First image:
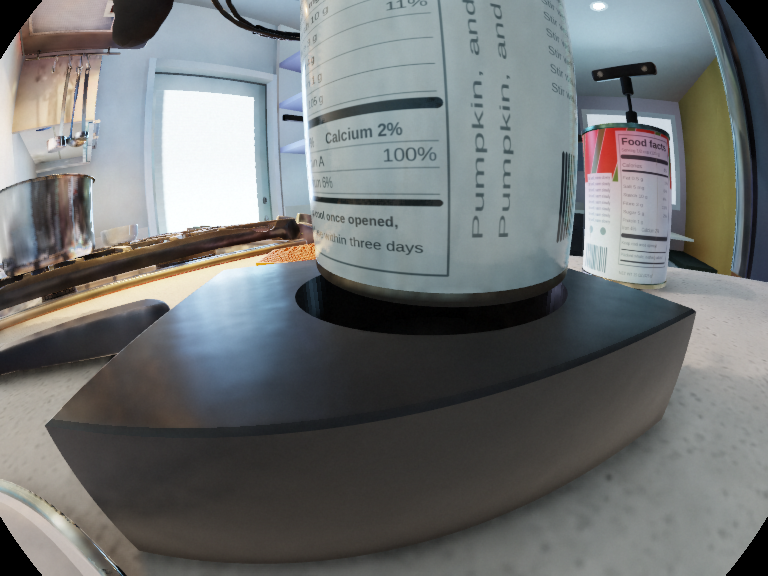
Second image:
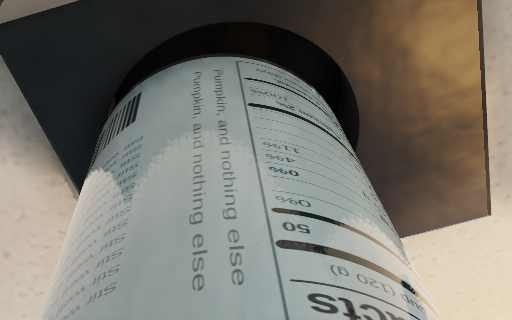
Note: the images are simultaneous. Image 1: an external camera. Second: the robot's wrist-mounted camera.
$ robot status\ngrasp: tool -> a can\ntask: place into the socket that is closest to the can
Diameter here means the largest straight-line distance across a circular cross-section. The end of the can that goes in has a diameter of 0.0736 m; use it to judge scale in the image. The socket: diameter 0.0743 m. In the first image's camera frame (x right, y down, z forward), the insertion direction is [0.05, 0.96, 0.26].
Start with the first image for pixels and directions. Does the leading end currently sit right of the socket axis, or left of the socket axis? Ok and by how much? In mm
3.3 mm right

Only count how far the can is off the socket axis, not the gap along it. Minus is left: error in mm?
3.3 mm

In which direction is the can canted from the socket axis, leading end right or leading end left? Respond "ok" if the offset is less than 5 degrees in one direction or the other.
ok

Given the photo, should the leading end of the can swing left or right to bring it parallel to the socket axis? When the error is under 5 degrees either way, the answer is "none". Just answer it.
none

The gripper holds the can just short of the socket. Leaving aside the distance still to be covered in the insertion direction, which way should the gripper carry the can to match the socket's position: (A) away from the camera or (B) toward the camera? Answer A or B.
B

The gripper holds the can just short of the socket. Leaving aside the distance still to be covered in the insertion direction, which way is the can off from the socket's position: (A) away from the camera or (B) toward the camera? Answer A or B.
A

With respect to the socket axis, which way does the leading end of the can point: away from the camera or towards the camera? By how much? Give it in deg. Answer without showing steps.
8 degrees away

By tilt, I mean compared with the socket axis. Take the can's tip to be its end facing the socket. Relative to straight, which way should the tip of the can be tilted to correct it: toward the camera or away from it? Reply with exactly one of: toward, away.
toward
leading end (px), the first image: (442, 251)
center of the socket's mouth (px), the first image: (431, 280)
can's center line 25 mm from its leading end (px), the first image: (442, 166)
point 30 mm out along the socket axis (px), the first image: (427, 170)
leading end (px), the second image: (223, 175)
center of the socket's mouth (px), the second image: (235, 141)
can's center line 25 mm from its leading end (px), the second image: (226, 221)
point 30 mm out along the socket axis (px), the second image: (244, 204)
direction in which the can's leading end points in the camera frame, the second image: [-0.09, -0.45, 0.89]
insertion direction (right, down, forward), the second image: [-0.10, -0.57, 0.82]
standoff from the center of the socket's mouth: 6.7 mm
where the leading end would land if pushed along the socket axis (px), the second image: (221, 161)
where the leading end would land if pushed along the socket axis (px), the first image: (442, 273)

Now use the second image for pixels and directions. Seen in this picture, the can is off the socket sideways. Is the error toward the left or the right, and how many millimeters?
Toward the left, 4.8 mm
